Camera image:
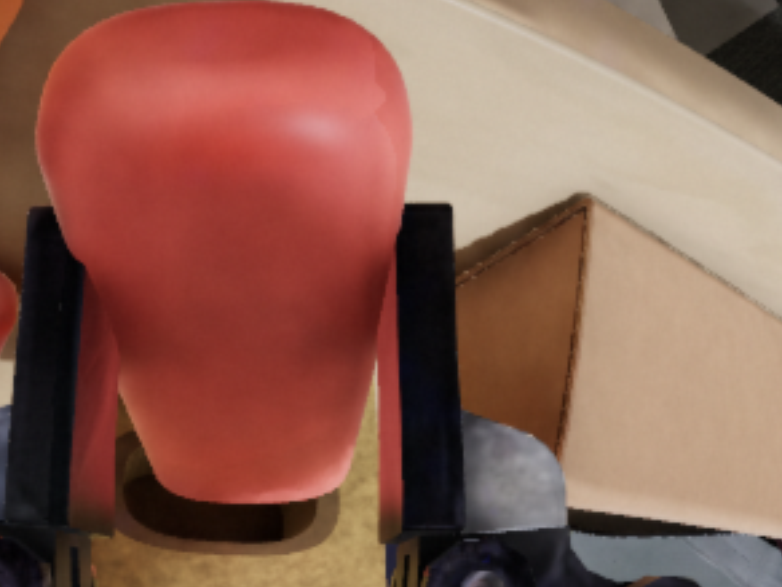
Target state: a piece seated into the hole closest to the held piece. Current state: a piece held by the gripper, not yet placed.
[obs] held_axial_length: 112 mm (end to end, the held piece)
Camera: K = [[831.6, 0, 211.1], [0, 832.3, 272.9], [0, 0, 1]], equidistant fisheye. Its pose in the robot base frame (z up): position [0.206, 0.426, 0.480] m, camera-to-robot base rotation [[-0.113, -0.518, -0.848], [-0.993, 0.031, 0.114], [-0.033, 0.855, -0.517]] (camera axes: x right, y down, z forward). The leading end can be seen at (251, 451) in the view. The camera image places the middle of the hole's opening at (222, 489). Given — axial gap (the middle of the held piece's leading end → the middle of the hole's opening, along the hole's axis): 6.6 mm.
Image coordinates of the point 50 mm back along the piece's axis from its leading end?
(242, 344)
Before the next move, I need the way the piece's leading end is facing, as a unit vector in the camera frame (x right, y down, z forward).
[0.07, 0.52, 0.85]
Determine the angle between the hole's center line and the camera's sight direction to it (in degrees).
20°
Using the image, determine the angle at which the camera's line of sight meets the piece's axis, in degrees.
19°
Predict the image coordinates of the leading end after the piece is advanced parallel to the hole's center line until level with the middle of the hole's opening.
(244, 461)
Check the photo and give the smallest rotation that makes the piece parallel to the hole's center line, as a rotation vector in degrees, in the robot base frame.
[0, 0, -15]
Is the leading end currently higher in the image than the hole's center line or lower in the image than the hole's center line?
Higher
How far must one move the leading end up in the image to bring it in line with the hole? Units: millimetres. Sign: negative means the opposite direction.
-6.5
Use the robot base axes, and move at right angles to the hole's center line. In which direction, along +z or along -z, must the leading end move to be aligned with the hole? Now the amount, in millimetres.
+z, 6.7 mm
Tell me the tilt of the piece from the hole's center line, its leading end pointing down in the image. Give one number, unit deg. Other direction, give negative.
1
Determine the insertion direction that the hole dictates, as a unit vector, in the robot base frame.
[-0.95, 0.30, 0.00]
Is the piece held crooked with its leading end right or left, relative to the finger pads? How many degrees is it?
Left, 1°
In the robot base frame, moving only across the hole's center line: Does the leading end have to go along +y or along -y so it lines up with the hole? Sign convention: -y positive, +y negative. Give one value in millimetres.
-4.3
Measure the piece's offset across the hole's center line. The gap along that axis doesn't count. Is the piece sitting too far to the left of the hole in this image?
No
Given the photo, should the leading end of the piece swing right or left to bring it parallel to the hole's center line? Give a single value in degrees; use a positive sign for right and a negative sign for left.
-15
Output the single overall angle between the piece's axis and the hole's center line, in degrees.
15°
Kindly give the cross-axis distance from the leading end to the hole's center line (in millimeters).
8.0 mm
